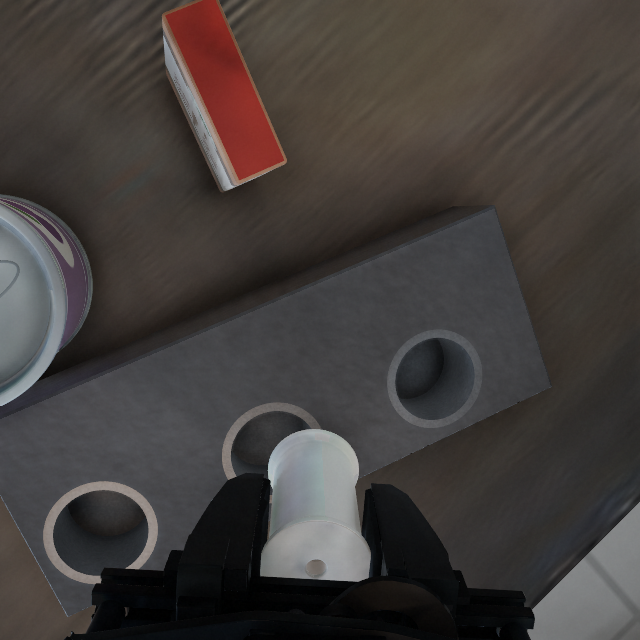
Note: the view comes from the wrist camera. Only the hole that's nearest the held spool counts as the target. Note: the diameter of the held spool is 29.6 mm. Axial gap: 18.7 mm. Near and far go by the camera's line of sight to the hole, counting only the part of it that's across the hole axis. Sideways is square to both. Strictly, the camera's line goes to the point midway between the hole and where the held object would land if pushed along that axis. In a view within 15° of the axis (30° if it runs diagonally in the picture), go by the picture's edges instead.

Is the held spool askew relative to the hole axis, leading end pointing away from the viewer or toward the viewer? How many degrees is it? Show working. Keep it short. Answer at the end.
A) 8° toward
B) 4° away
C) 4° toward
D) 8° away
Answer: Leading end at [313, 468]
30 mm back along its center line: [315, 525]
If it were straight, that would be at [334, 508]
The difference has a component of 7.5 px away from the viewer
At about 3.21 px/mm, that's 7.5 / 3.21 = 2.3 mm
Its tail end leans asin(2.3 / 30) = 4° that way, so its leading end points toward the viewer
Answer: C

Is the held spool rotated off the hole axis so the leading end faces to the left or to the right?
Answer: right
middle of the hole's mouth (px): [274, 453]
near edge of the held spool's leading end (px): [295, 432]
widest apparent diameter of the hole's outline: 89 px
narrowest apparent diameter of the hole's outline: 82 px
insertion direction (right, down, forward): [-0.21, -0.15, 0.96]
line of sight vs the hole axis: 22°
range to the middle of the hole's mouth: 23.4 cm
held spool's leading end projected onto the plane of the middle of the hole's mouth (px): [302, 449]
